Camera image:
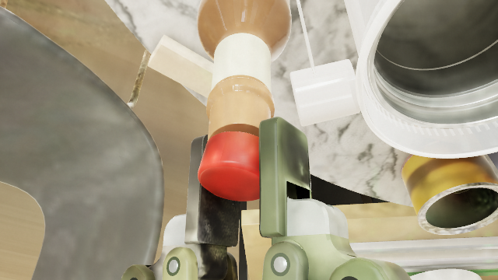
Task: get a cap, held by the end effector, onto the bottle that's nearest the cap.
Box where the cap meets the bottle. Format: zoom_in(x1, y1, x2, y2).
zoom_in(170, 130, 300, 260)
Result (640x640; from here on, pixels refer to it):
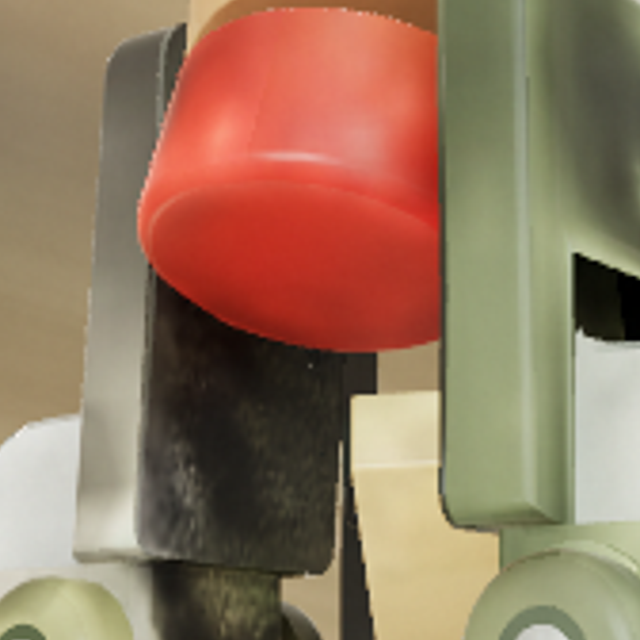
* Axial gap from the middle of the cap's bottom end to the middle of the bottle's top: 2.9 mm
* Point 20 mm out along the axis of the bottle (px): [339, 315]
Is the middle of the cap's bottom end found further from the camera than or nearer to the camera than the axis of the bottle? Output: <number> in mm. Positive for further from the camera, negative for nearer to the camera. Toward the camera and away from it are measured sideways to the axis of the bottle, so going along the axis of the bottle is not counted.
0.0
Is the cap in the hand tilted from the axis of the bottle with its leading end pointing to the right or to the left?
Right
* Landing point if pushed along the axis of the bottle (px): [349, 85]
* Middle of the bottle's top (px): [342, 86]
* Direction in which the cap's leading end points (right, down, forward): [0.13, -0.81, 0.57]
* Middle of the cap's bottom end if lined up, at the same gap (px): [342, 115]
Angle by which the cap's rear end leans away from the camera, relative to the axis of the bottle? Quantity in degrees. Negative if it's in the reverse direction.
10
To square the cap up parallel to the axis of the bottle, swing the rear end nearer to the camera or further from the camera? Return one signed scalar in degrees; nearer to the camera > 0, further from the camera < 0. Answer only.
10
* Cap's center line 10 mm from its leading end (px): [328, 241]
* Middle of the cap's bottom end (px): [349, 115]
